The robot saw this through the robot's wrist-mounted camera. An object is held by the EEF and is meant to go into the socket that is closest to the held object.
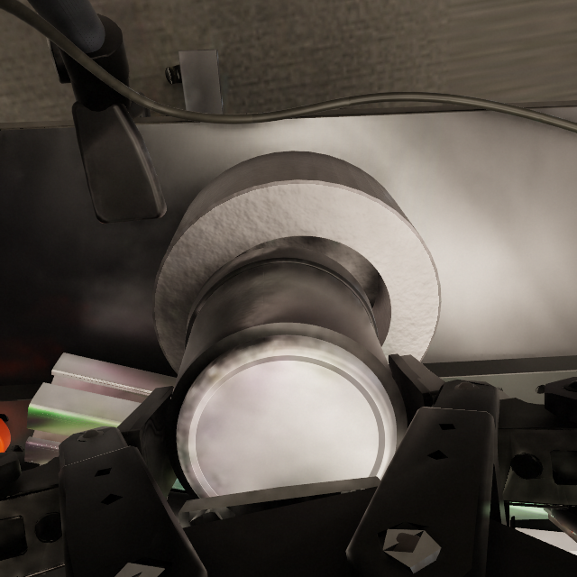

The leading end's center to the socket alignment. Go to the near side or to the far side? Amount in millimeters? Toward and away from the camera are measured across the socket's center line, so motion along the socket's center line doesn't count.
near side, 1 mm

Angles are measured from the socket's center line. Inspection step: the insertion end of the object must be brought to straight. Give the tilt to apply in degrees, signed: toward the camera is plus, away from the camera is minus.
14.2°
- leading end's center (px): [281, 337]
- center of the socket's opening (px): [297, 322]
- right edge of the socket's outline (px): [391, 316]
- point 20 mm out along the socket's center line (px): [300, 351]
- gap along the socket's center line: 9 mm
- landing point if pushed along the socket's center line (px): [281, 324]
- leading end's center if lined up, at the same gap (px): [298, 334]
